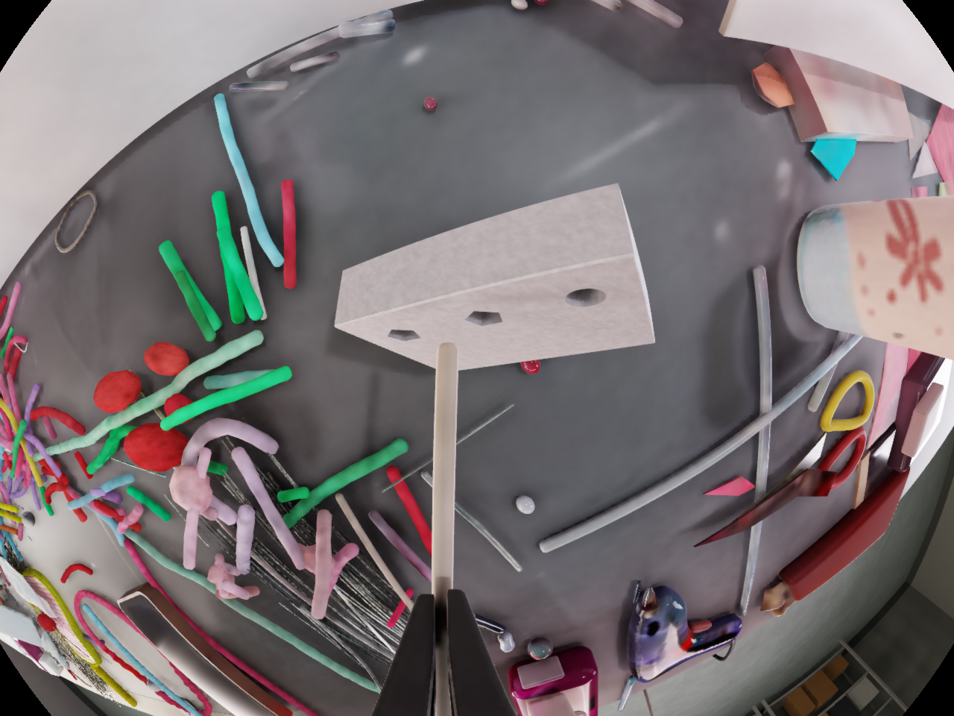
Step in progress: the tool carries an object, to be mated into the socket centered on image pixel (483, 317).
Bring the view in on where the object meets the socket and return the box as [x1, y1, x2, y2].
[340, 270, 610, 540]
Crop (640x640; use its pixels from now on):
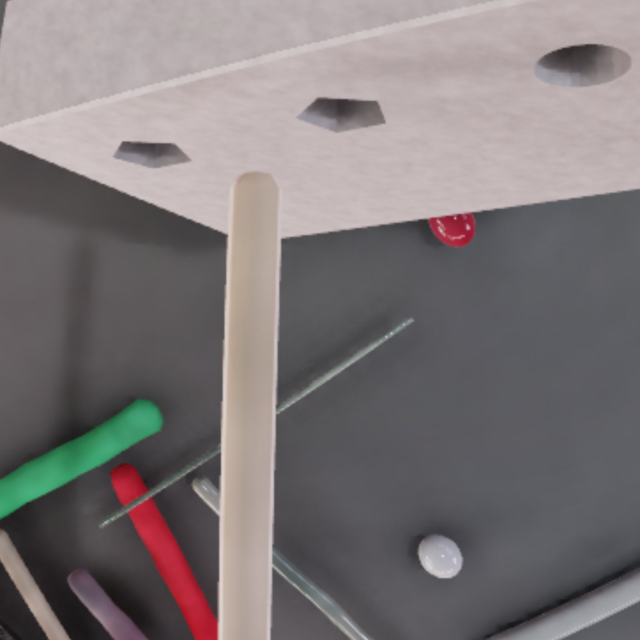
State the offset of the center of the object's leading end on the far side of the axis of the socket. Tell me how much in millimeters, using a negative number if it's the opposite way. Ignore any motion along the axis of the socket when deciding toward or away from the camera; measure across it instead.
-7
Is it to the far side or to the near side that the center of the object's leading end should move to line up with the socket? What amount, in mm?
Far side, 7 mm
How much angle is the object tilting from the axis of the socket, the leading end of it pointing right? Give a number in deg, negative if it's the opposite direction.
+1
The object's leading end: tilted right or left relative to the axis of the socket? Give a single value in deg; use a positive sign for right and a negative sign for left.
+1
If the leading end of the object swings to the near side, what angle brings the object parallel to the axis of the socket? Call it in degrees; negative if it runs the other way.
-9
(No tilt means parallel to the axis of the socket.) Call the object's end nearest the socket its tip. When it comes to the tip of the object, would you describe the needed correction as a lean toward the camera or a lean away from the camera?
Away
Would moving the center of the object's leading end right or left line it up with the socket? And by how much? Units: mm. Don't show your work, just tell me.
Right, 8 mm
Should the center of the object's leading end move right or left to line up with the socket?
Right
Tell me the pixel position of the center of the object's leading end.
[255, 171]
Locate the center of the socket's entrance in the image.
[340, 113]
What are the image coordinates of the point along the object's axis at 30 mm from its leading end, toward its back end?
[245, 513]
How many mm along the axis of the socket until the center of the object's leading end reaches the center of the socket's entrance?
9 mm
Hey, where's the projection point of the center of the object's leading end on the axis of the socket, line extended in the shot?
[340, 197]
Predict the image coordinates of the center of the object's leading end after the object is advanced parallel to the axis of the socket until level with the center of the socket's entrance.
[258, 81]
